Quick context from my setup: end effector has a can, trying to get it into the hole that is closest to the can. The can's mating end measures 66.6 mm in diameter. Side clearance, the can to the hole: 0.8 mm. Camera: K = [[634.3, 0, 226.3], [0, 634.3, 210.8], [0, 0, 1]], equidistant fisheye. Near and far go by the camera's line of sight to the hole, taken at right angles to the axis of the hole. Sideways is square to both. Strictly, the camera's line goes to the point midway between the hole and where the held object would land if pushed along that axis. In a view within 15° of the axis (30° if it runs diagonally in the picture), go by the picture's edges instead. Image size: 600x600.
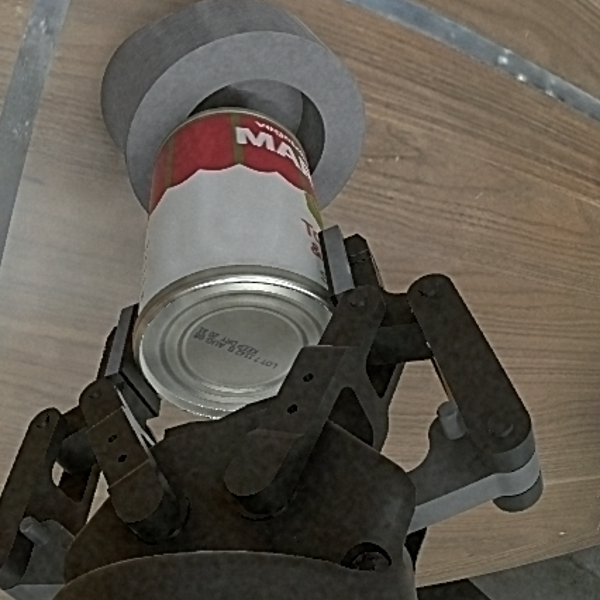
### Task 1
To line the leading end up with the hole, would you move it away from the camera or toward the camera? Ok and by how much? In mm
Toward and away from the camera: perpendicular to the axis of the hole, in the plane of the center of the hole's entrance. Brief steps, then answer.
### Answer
Leading end at [230, 176], hole at [251, 149]
Gap along the axis ≈ 7.8 mm
Pushed straight in, it lands at [226, 166]
Its miss has a component of 3.7 px away from the camera
Scale that way ≈ 1.87 px/mm
Offset = 3.7 / 1.87 = 2.0 mm
Answer: toward, 2.0 mm
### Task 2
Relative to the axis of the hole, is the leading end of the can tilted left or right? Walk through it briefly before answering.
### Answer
Leading end at [230, 176]
50 mm back along its center line: [235, 250]
If it were straight, that would be at [263, 250]
The difference has a component of 24.9 px left
At about 2.74 px/mm, that's 24.9 / 2.74 = 9.1 mm
Its rear end leans asin(9.1 / 50) = 10° that way, so its leading end points right
Answer: right
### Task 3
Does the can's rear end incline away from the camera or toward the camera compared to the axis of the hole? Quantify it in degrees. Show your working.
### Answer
Leading end at [230, 176]
50 mm back along its center line: [235, 250]
If it were straight, that would be at [263, 250]
The difference has a component of 9.9 px toward the camera
At about 2.0 px/mm, that's 9.9 / 2.0 = 5.0 mm
Its rear end leans asin(5.0 / 50) = 6° that way, so its leading end points away from the camera
Answer: toward, 6°
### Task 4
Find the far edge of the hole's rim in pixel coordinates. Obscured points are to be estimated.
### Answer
[276, 203]
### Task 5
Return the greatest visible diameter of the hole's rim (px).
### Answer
154 px
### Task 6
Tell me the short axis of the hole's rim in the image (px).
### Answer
128 px
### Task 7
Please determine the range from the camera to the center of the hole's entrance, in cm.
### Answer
27.6 cm
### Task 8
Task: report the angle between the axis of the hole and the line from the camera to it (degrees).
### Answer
35°
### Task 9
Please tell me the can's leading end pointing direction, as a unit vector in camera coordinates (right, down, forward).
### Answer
[-0.03, -0.58, 0.81]
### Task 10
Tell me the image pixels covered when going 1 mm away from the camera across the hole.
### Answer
1.9
